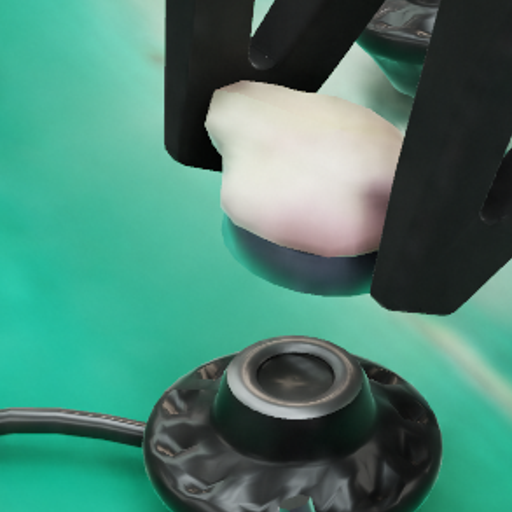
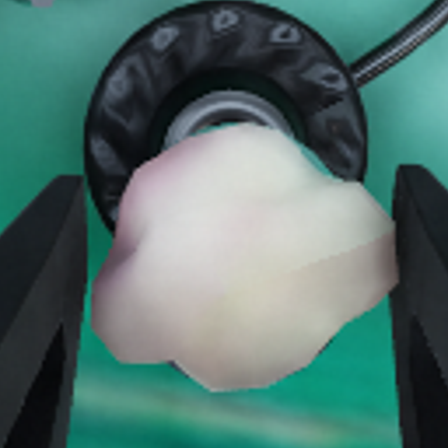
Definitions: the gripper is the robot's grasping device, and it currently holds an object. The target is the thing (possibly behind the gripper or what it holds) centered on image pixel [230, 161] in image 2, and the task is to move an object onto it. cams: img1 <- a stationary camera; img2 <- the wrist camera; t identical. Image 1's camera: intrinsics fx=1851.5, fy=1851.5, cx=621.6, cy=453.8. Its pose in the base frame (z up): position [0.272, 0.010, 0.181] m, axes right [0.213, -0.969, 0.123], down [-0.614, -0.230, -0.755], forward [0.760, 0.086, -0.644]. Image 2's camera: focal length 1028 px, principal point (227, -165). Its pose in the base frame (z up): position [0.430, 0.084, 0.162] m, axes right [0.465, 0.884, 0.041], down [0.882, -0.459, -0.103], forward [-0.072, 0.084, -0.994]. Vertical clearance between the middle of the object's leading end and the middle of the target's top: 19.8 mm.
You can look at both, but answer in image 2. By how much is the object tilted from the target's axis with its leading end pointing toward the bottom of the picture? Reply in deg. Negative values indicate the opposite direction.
-4
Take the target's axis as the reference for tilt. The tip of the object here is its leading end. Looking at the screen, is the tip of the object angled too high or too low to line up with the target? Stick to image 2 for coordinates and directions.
Too high
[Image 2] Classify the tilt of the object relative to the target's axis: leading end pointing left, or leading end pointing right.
Right
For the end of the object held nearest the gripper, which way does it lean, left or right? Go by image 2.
left
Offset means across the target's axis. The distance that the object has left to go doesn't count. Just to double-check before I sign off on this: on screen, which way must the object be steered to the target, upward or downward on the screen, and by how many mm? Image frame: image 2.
Upward, 4.0 mm
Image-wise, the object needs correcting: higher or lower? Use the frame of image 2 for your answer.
Higher
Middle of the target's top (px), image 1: (295, 372)
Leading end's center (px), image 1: (320, 238)
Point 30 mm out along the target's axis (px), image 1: (297, 181)
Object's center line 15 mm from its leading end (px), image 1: (334, 138)
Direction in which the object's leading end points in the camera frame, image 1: [-0.22, 0.75, 0.63]
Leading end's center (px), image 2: (238, 237)
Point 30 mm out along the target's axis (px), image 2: (243, 224)
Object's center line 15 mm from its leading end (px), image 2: (235, 292)
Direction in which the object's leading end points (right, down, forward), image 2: [0.03, 0.04, 1.00]
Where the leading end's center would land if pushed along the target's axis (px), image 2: (230, 193)
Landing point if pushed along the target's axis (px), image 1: (318, 360)
